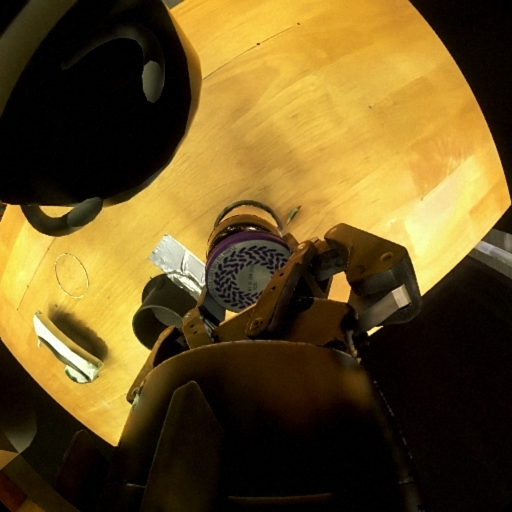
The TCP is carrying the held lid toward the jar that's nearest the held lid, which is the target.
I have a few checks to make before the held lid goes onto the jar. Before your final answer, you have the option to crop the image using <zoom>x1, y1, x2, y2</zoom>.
<zoom>180, 130, 370, 320</zoom>
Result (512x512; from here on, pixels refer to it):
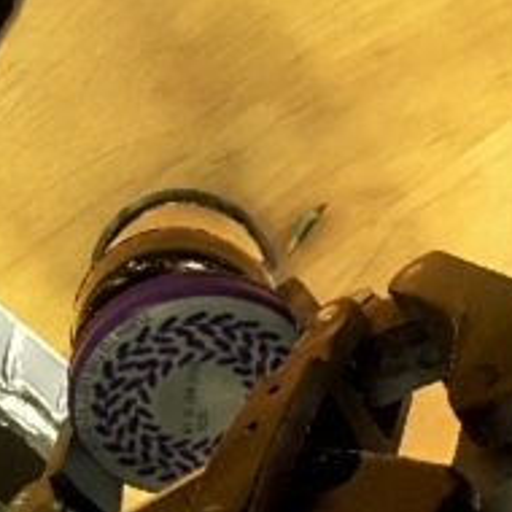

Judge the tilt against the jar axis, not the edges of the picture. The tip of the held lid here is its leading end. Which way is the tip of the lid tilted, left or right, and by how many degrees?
Left, 10 degrees

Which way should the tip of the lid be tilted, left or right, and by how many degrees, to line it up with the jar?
Right, 10 degrees

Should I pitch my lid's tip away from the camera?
Yes.

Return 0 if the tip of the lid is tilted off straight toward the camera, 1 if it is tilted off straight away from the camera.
0

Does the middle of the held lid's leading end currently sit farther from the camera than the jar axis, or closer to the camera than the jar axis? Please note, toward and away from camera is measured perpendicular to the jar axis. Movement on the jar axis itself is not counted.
Closer

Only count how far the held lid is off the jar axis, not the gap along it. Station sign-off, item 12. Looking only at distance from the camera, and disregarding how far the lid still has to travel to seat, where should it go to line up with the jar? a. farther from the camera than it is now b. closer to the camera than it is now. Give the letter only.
a

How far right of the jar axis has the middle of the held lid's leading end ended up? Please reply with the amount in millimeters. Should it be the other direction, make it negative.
6

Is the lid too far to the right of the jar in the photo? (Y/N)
Y
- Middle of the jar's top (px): [174, 371]
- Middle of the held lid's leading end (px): [194, 385]
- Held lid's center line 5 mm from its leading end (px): [196, 396]
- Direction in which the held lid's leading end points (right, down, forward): [-0.15, -0.52, 0.84]
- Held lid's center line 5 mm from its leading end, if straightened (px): [193, 392]
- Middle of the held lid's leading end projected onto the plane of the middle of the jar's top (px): [194, 366]
